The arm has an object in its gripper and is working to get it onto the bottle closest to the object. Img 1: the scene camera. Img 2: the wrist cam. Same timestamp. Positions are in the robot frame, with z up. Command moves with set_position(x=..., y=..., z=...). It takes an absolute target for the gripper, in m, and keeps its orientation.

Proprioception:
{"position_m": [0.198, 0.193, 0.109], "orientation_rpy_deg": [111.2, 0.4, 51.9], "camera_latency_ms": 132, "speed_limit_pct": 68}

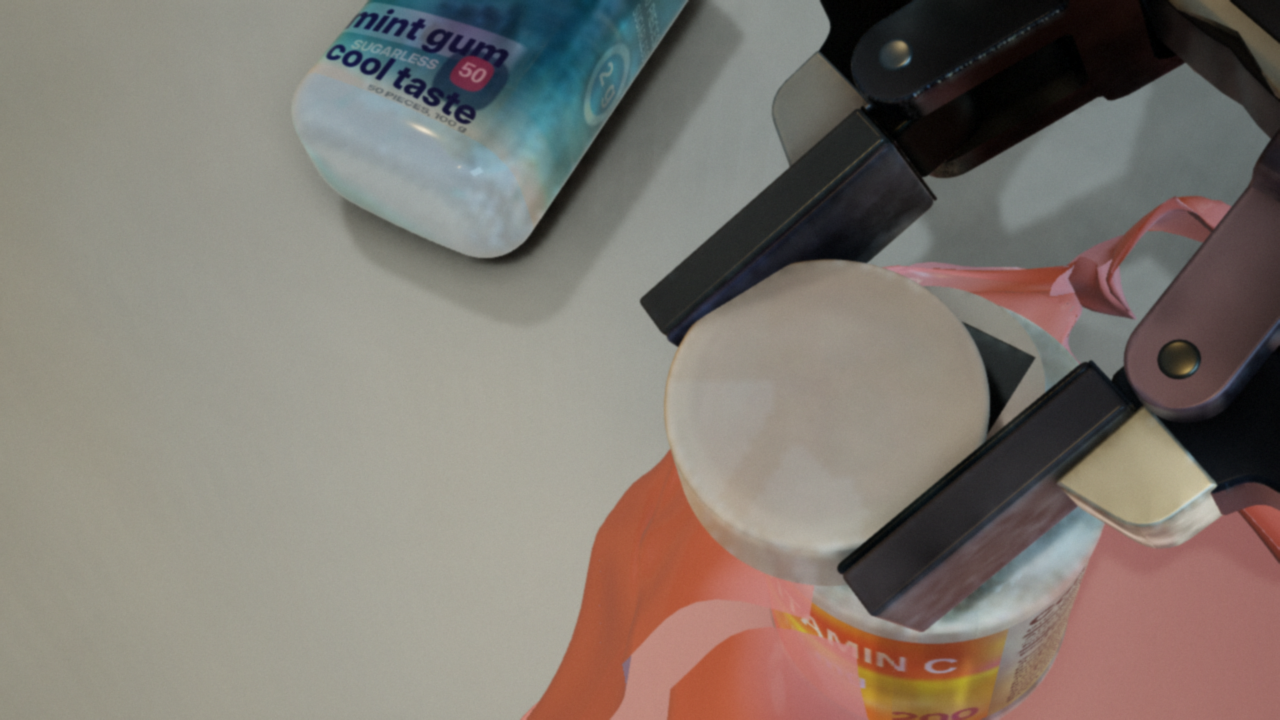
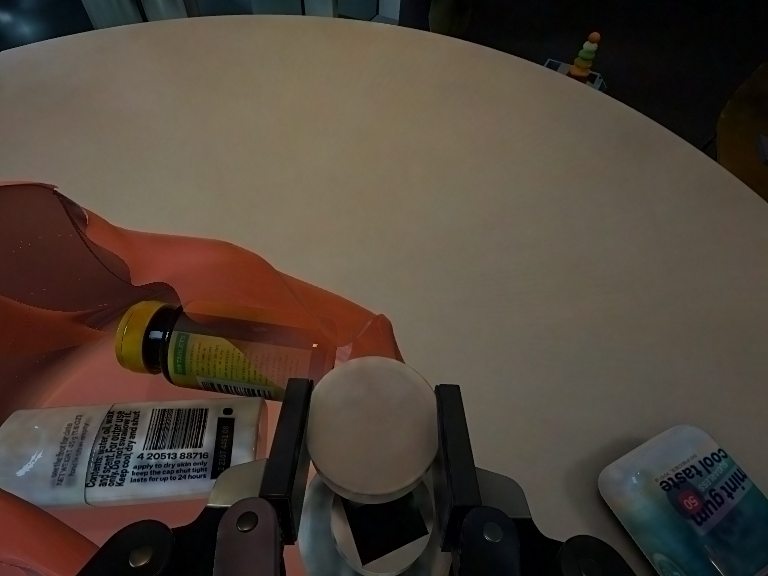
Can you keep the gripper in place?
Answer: set_position(x=0.198, y=0.193, z=0.109)
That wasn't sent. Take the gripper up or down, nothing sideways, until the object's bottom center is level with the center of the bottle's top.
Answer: set_position(x=0.198, y=0.193, z=0.097)
